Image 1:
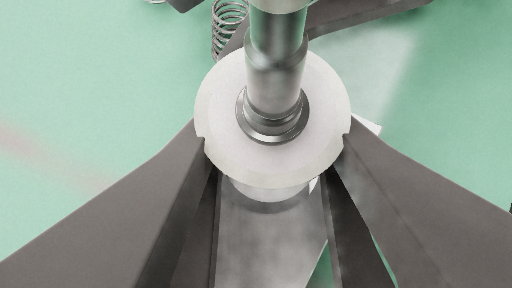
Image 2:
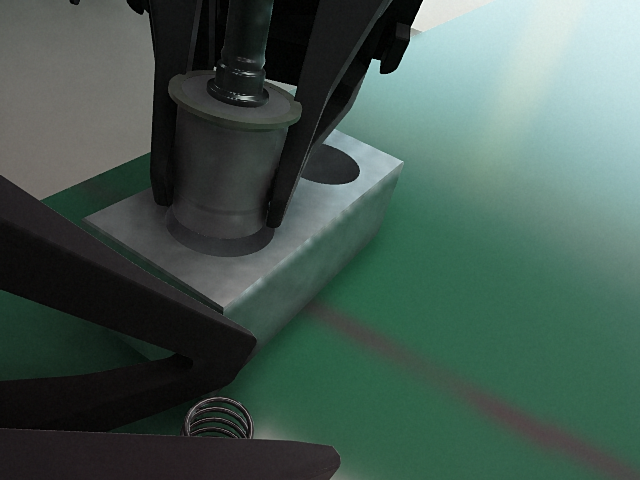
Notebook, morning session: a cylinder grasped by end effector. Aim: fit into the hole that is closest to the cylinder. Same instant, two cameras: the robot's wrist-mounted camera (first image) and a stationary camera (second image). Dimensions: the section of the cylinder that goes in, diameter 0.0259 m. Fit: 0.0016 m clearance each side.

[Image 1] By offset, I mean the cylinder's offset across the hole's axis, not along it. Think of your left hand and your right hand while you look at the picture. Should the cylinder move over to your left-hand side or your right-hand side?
It should move over to the left-hand side.
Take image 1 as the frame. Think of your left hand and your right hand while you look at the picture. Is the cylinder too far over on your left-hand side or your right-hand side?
It's too far over on the right-hand side.
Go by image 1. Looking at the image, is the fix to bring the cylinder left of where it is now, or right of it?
The fix is to bring it left.
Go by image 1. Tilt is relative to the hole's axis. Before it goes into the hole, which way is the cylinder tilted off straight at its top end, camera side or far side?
Camera side
